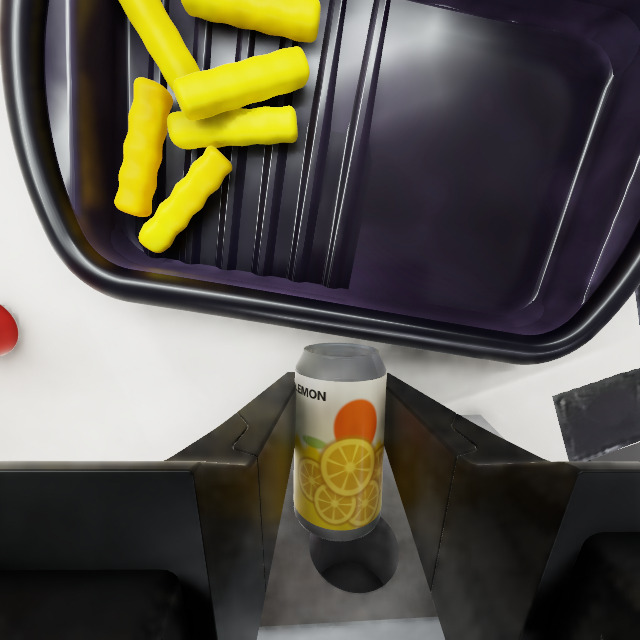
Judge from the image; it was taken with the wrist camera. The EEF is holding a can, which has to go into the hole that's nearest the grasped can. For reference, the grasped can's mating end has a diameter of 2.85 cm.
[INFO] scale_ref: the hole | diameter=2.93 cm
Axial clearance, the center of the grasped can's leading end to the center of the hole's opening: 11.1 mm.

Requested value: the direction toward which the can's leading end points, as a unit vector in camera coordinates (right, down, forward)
[-0.02, 1.00, 0.09]
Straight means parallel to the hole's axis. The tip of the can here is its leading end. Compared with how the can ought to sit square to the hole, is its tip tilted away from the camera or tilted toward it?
Toward it
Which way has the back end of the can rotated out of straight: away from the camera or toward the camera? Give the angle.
Away from the camera, 10°
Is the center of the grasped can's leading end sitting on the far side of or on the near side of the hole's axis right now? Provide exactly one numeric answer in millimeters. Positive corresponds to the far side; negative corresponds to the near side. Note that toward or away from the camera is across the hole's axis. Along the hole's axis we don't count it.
2.1
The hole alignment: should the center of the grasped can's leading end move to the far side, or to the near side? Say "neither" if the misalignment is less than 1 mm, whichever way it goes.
Near side
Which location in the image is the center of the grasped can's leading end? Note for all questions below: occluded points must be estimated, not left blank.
(336, 508)
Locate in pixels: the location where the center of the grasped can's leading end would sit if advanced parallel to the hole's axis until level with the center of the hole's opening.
(336, 535)
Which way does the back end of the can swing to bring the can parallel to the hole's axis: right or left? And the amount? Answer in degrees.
Right, 1°
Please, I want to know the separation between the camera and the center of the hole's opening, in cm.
12.5 cm
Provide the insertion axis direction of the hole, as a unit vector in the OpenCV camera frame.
[-0.01, 0.97, 0.26]
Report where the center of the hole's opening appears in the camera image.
(353, 543)
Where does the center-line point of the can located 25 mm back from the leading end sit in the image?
(338, 434)
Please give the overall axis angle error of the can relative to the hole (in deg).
10°
